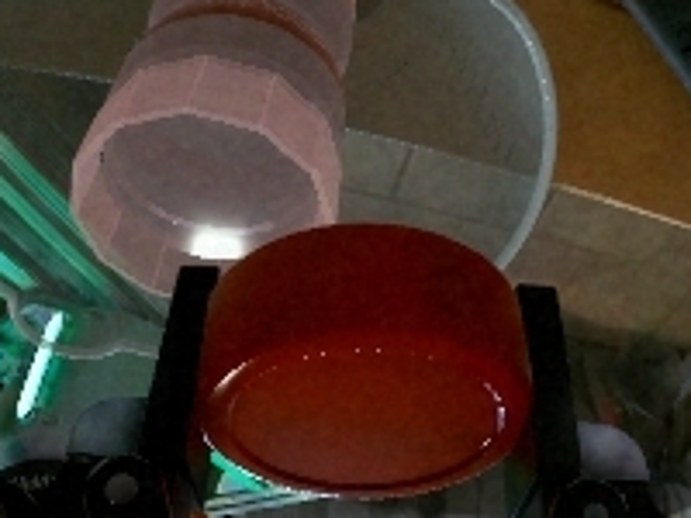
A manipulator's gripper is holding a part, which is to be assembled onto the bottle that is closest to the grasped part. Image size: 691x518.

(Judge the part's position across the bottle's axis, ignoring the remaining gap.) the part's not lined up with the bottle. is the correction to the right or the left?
to the left
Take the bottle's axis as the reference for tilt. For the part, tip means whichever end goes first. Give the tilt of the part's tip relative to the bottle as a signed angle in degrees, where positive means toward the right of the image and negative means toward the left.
-2°
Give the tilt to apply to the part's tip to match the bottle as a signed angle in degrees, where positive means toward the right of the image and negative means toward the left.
+2°
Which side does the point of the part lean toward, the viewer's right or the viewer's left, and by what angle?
The viewer's left, 2°
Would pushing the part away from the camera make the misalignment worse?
Yes
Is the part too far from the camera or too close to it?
Too far from the camera, by 7.8 mm.
